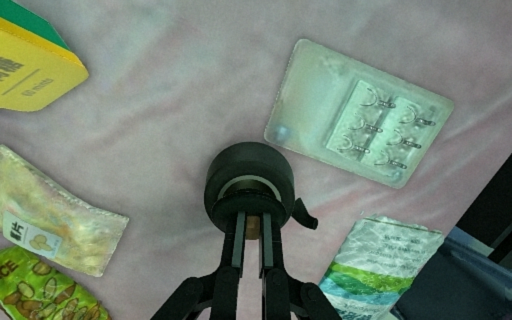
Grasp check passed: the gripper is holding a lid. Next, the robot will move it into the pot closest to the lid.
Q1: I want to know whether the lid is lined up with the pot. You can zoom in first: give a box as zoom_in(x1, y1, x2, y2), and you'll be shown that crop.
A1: zoom_in(180, 140, 310, 270)
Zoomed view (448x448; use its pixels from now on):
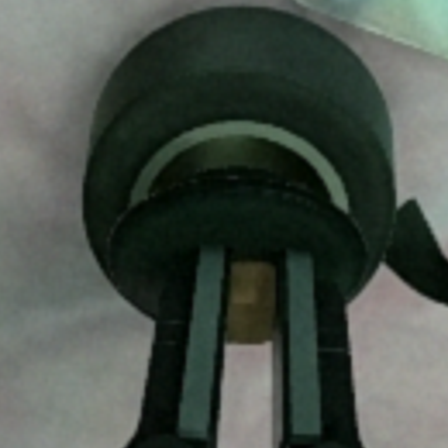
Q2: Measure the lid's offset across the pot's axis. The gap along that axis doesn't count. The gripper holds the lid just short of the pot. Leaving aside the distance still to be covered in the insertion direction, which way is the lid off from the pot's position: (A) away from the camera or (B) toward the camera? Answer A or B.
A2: B
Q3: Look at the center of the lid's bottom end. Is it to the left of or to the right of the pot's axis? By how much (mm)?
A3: 0 mm
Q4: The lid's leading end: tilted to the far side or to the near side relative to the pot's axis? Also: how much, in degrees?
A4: 24° to the near side
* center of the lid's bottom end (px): [239, 220]
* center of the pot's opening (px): [238, 224]
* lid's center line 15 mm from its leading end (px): [237, 275]
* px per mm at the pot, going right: 3.8
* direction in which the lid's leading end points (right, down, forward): [0.00, -0.66, 0.75]
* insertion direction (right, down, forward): [-0.01, -0.31, 0.95]
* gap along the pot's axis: 9 mm
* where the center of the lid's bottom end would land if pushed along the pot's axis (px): [240, 201]
